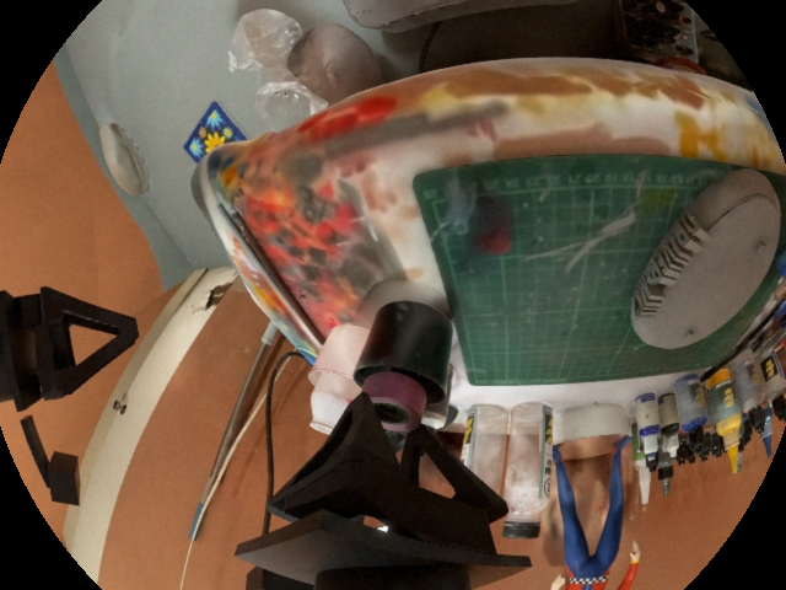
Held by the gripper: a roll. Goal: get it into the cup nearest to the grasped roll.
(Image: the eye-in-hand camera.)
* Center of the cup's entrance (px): (398, 388)
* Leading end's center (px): (395, 391)
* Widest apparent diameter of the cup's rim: 92 px
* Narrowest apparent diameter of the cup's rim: 34 px
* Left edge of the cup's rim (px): (354, 376)
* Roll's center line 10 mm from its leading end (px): (391, 404)
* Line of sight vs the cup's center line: 68°
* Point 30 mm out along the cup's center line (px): (387, 429)
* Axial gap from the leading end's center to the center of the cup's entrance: 6.1 mm
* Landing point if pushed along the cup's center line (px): (397, 383)
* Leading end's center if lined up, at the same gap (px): (396, 396)
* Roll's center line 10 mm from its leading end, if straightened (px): (391, 405)
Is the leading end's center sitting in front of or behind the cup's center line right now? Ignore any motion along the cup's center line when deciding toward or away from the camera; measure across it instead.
In front
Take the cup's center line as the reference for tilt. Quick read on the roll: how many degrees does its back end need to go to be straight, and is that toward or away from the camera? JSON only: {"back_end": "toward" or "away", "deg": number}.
{"back_end": "away", "deg": 12}
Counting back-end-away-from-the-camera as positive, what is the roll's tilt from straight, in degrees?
-12 degrees
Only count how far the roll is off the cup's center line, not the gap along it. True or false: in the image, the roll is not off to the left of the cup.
False
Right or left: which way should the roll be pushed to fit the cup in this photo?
It should be pushed to the right.
